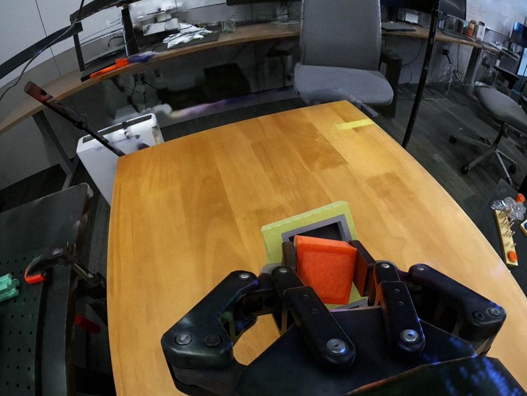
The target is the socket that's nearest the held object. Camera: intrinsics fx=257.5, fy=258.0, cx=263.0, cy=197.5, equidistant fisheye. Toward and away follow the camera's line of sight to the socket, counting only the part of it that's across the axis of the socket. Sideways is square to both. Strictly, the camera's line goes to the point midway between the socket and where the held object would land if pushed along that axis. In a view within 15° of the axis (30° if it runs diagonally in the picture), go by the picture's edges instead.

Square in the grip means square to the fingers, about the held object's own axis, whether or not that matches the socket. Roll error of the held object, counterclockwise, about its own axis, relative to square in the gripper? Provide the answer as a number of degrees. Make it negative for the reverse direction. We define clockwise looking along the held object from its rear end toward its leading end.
-7
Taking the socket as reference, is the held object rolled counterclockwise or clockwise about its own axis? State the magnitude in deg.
25 deg clockwise
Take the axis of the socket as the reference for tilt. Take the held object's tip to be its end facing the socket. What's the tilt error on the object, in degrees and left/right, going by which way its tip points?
3° left
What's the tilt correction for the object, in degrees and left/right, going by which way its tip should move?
3° right
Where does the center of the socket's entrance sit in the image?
(322, 254)
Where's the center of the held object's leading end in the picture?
(316, 263)
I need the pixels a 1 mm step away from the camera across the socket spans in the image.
1.3
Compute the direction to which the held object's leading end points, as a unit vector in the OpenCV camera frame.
[0.03, 0.00, 1.00]
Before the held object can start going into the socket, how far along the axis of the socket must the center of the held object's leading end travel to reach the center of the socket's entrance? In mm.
Can't tell exactly at this size: roughly 0 to 18 mm. A closer look would help.
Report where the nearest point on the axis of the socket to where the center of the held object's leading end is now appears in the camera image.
(325, 258)
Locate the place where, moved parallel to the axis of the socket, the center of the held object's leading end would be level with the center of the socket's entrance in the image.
(314, 259)
